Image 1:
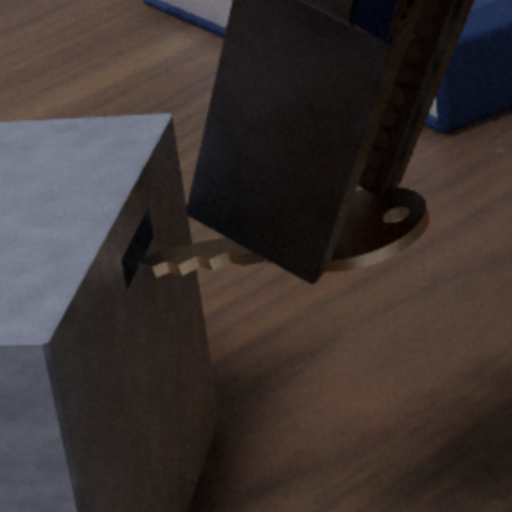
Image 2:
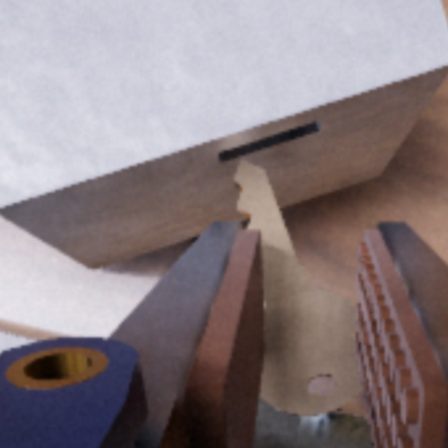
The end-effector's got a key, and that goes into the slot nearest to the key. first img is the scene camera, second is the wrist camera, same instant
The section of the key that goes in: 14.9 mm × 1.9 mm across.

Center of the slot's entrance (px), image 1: [138, 247]
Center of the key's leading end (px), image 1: [139, 267]
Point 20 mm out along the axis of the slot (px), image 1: [262, 243]
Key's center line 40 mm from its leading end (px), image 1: [390, 222]
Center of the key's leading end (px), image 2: [242, 161]
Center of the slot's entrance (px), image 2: [270, 141]
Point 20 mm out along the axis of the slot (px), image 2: [309, 253]
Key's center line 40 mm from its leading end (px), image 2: [318, 381]
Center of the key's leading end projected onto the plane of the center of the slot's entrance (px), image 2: [239, 152]
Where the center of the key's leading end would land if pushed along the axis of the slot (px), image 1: [130, 267]
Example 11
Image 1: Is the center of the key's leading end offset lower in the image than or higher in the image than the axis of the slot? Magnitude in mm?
Lower, 3.0 mm
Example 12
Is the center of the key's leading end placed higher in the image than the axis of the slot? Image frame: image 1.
No
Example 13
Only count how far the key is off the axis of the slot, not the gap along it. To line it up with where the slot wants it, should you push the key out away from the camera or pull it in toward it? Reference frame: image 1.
Push out
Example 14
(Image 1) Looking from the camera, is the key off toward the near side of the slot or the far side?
Near side
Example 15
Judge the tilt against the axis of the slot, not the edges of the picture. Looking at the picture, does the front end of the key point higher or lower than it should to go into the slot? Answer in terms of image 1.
lower
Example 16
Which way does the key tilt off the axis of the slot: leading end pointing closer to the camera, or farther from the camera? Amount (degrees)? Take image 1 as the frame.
Farther, 5 degrees
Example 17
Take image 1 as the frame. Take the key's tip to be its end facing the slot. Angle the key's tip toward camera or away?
toward
